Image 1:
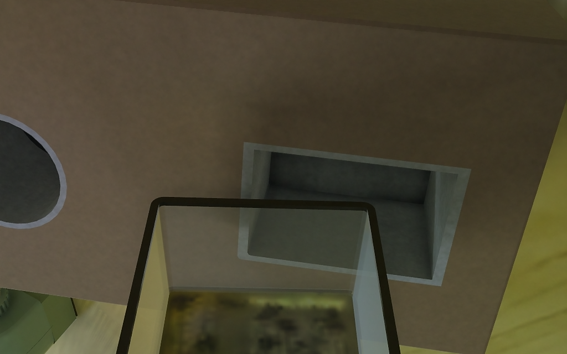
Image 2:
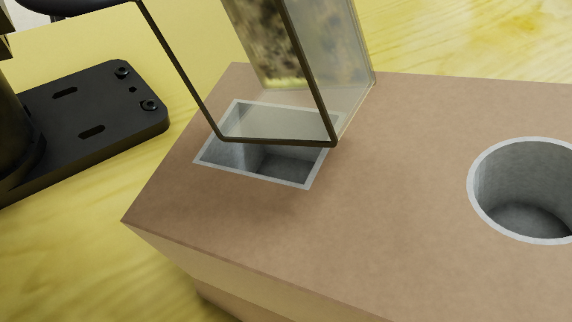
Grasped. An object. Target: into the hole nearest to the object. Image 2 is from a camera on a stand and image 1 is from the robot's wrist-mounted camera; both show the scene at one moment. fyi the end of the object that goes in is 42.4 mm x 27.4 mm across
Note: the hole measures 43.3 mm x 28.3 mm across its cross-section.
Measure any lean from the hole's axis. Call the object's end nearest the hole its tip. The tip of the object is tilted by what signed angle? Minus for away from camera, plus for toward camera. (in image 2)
+13°
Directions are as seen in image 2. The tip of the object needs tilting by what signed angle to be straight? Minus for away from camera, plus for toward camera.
-13°
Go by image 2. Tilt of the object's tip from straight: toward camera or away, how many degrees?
Toward, 13°
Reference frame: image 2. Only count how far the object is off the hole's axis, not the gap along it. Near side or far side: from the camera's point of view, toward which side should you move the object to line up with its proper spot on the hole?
Far side
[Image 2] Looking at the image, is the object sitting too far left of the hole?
No
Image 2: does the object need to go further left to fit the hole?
yes
